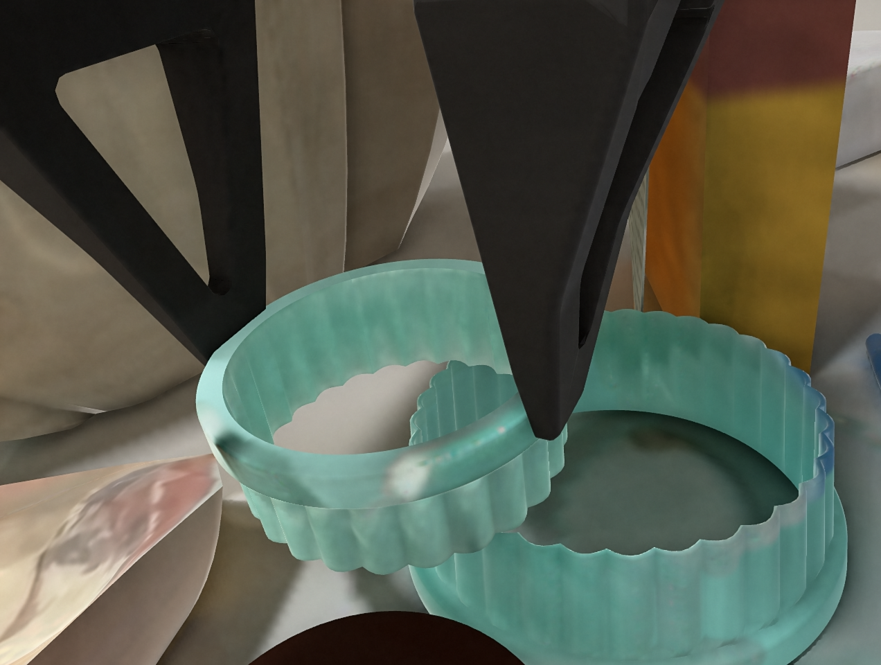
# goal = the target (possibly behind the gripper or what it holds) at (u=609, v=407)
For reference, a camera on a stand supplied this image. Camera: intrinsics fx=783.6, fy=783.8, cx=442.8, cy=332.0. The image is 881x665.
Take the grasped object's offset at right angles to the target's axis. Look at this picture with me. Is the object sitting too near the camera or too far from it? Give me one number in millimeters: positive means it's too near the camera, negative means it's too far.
+7.8 mm
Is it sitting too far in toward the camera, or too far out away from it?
Too far in toward the camera
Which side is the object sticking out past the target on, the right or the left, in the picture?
left
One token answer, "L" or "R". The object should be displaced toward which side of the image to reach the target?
R
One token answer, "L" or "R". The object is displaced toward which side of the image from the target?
L
